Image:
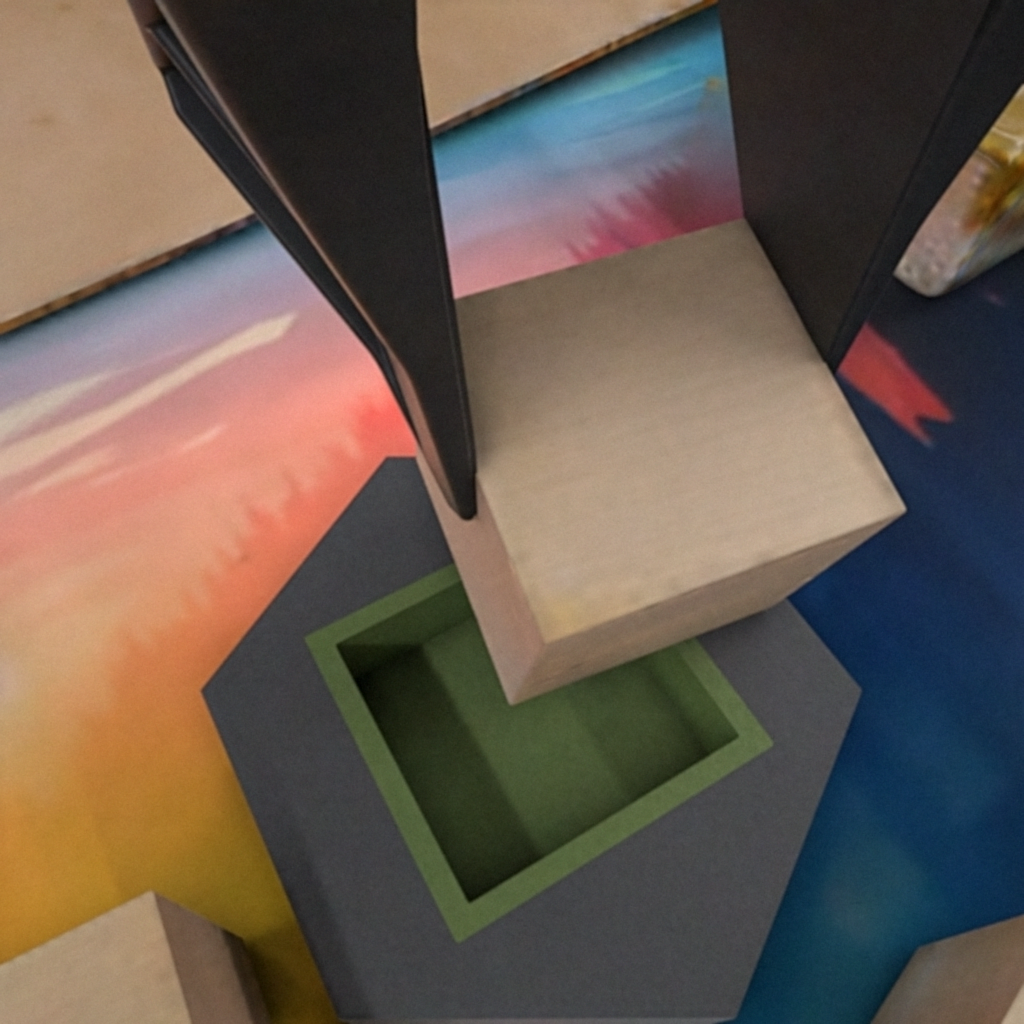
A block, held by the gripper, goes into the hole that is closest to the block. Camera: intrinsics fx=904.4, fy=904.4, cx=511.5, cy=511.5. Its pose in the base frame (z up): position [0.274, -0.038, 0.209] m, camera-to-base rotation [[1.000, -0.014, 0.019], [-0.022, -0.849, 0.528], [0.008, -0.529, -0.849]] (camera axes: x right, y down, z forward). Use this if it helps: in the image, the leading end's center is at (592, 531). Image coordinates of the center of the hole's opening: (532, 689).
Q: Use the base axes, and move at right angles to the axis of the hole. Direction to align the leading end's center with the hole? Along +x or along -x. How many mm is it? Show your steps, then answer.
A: Move right ≈ -8.3 mm, along [0.99, -0.17, 0.00]
Move to the far side ≈ -34.4 mm, along [0.17, 0.99, 0.00]
x: -8.3 × 0.99 + -34.4 × 0.17 = -14.1 mm
Answer: -x, 14.1 mm

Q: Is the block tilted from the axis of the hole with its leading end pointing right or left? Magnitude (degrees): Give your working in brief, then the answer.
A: Leading end at (592, 531)
50 mm back along its center line: (644, 429)
If it were straight, that would be at (617, 378)
The difference has a component of 31.8 px right
At about 6.07 px/mm, that's 31.8 / 6.07 = 5.2 mm
Its top leans asin(5.2 / 50) = 6° that way, so its leading end points left
Answer: left, 6°

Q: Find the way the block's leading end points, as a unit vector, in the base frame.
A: [-0.07, 0.20, -0.98]

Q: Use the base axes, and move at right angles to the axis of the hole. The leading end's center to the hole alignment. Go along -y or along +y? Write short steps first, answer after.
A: Move right ≈ -8.3 mm, along [0.99, -0.17, 0.00]
Move to the far side ≈ -34.4 mm, along [0.17, 0.99, 0.00]
y: -8.3 × -0.17 + -34.4 × 0.99 = -32.6 mm
Answer: -y

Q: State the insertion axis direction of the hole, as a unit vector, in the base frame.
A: [0.00, 0.00, -1.00]

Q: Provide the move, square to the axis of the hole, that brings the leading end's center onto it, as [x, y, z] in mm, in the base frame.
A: [-13.9, -32.5, 0.0]

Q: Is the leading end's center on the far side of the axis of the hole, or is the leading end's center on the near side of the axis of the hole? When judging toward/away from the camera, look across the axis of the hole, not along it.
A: far side

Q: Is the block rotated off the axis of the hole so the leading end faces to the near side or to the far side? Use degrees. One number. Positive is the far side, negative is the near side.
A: 11

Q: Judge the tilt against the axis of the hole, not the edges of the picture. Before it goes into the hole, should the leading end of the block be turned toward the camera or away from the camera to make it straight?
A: toward

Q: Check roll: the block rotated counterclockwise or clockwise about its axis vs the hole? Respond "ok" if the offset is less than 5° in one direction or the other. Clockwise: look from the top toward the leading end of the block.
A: clockwise

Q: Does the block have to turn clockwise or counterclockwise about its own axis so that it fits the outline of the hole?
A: counterclockwise
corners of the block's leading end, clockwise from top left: (415, 457), (663, 380), (773, 606), (509, 706)
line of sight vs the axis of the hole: 21°
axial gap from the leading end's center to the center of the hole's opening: 7.7 mm
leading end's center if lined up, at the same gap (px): (533, 675)
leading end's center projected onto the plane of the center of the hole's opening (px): (589, 548)
